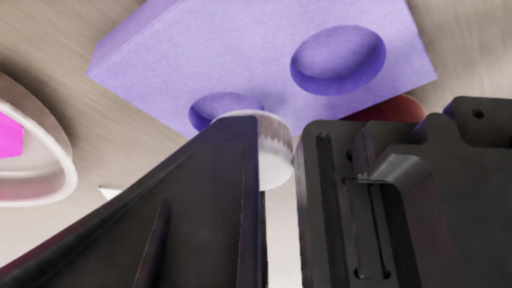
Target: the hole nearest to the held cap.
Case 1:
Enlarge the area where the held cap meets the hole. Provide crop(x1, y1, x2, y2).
crop(140, 10, 330, 200)
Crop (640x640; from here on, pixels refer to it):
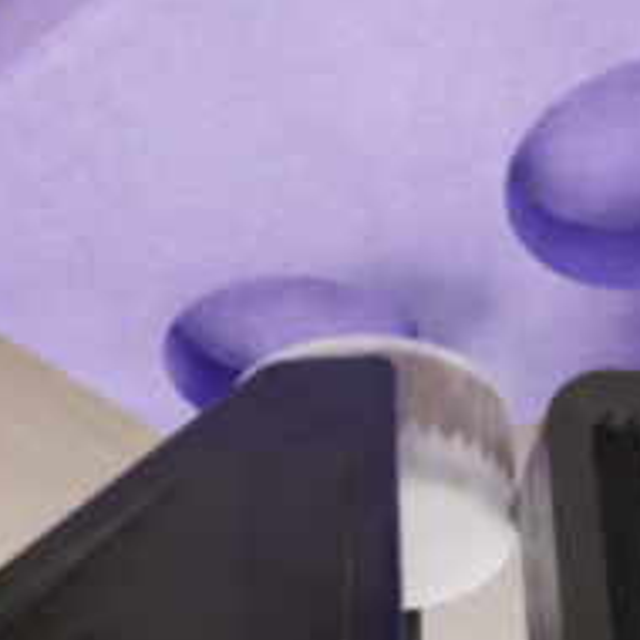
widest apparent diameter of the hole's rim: 265 px
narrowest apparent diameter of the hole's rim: 162 px
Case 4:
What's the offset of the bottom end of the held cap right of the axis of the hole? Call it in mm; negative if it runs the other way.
8
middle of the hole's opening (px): (295, 365)
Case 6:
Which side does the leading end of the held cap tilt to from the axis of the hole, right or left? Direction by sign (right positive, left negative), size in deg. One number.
1
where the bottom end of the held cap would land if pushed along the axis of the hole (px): (368, 325)
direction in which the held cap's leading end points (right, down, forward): [0.01, -0.83, 0.56]
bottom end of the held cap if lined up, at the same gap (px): (291, 462)
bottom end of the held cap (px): (369, 424)
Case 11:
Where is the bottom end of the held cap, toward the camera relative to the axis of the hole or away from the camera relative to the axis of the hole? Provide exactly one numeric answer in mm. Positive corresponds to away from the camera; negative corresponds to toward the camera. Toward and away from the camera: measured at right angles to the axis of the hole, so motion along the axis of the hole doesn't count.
-8
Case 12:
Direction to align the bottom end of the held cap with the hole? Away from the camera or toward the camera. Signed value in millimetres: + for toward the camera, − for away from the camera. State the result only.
-8
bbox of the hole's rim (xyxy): [162, 276, 427, 438]
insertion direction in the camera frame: [-0.01, -0.83, 0.55]
